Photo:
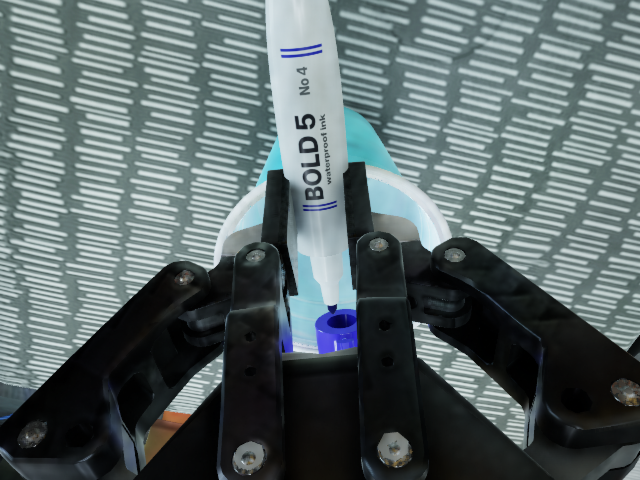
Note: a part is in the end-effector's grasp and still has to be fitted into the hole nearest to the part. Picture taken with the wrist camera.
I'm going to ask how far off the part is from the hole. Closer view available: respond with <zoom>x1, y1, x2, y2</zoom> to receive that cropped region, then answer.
<zoom>280, 240, 400, 360</zoom>
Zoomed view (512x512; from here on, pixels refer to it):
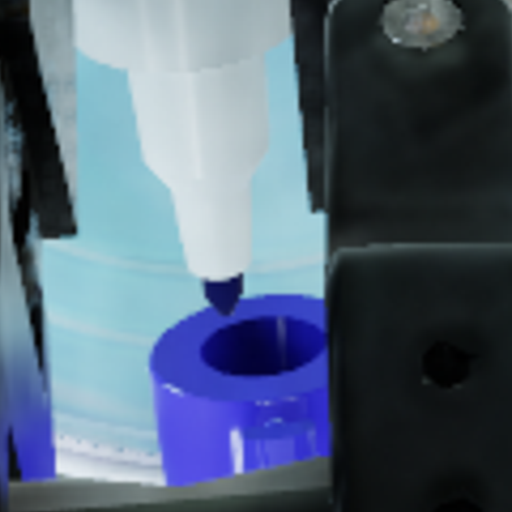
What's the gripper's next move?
Swing the part's tail end 10° away from the camera, pivoting on its leading end. Shift the part 3 mm right and 5 mm away from the camera. Then guide it straight in.
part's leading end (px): (226, 316)
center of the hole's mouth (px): (262, 347)
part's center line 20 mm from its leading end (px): (208, 166)
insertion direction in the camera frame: [0.09, 0.85, 0.52]
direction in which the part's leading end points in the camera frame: [0.10, 0.74, 0.66]
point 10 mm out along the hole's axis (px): (255, 266)
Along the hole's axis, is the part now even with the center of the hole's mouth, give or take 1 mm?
no
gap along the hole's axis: 8 mm
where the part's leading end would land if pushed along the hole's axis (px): (233, 384)
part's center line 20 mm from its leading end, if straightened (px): (208, 141)
